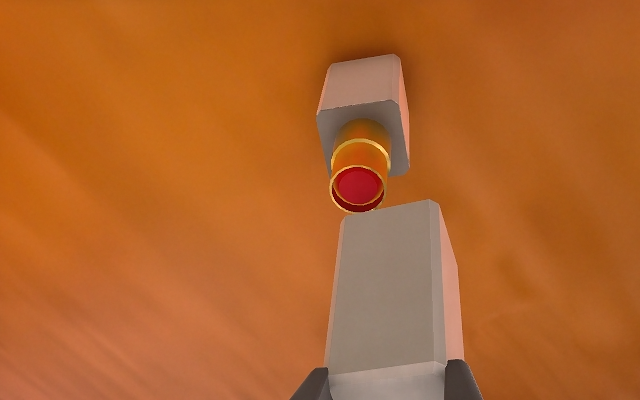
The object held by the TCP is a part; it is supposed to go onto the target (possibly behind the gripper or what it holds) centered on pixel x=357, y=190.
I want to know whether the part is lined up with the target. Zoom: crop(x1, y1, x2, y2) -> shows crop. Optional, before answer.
crop(220, 50, 550, 380)
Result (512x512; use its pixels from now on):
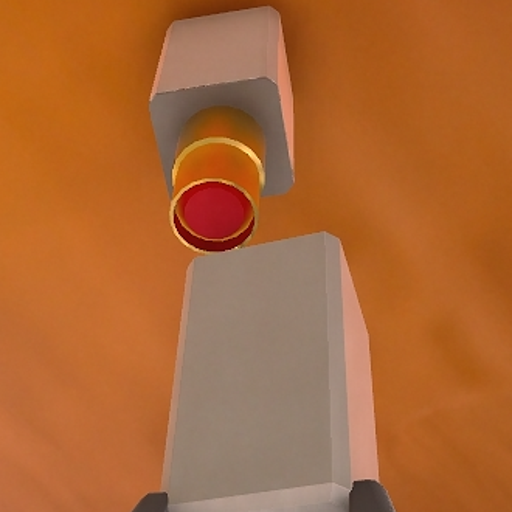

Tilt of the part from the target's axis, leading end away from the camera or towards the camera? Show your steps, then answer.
Leading end at [279, 302]
30 mm back along its center line: [275, 468]
If it were straight, that would be at [277, 448]
The difference has a component of 21.2 px away from the camera
At about 6.36 px/mm, that's 21.2 / 6.36 = 3.3 mm
Its rear end leans asin(3.3 / 30) = 6° that way, so its leading end points towards the camera
Final answer: Towards

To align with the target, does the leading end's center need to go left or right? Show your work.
Leading end at [279, 302], target at [213, 217]
Gap along the axis ≈ 12.7 mm
Pushed straight on, it lands at [279, 254]
Its miss has a component of 68.0 px right
Scale that way ≈ 6.74 px/mm
Offset = 68.0 / 6.74 = 10.1 mm
Final answer: Left

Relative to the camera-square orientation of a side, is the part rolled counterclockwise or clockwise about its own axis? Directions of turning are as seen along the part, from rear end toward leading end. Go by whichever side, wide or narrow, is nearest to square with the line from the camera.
Counterclockwise

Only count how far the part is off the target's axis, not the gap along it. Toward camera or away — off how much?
5.7 mm away from the camera.
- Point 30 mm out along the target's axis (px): [200, 338]
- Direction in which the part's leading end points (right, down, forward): [0.10, -0.61, 0.79]
